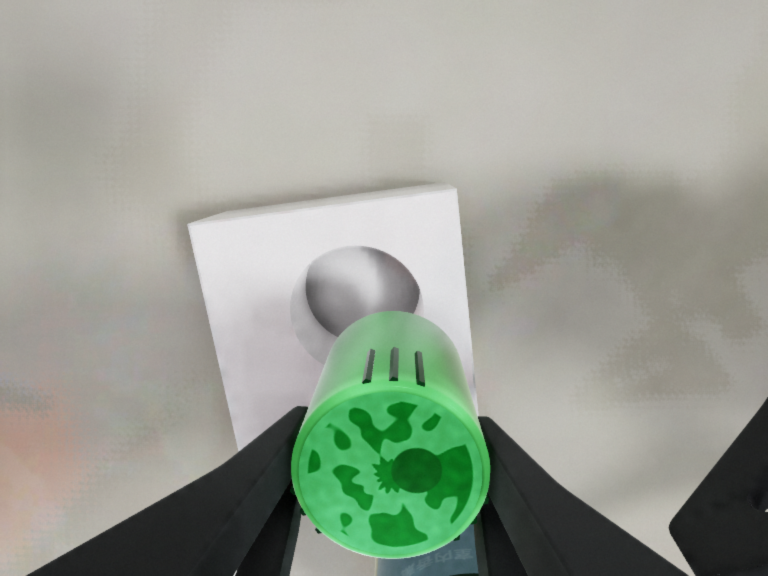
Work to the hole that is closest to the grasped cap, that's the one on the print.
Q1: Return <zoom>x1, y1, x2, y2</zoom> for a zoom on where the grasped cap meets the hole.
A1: <zoom>190, 140, 580, 530</zoom>
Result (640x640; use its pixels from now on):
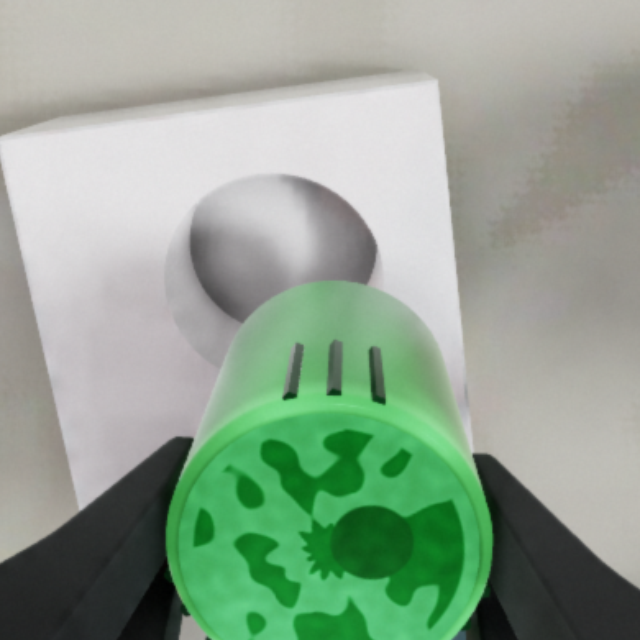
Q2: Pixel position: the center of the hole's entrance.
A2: [273, 282]
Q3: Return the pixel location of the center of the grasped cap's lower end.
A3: [334, 387]
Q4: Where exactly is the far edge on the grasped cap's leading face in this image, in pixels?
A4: [321, 488]
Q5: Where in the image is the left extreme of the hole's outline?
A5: [164, 269]
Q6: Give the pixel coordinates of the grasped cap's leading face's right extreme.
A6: [446, 401]
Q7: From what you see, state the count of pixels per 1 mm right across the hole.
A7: 5.5
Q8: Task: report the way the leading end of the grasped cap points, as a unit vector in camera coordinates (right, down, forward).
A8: [0.03, -0.24, 0.97]
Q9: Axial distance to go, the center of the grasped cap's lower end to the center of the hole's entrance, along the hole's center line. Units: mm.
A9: 19.4 mm
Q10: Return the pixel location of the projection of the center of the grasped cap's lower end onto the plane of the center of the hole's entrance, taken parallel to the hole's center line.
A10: [334, 344]
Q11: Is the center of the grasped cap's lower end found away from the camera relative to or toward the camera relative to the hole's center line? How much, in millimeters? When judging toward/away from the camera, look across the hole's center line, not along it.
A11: Away, 10.6 mm
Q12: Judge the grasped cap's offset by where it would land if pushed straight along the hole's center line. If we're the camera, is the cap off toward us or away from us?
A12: away from us
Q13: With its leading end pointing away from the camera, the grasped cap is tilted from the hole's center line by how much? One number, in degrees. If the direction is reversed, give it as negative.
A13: 0
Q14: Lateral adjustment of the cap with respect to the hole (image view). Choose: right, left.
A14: Left
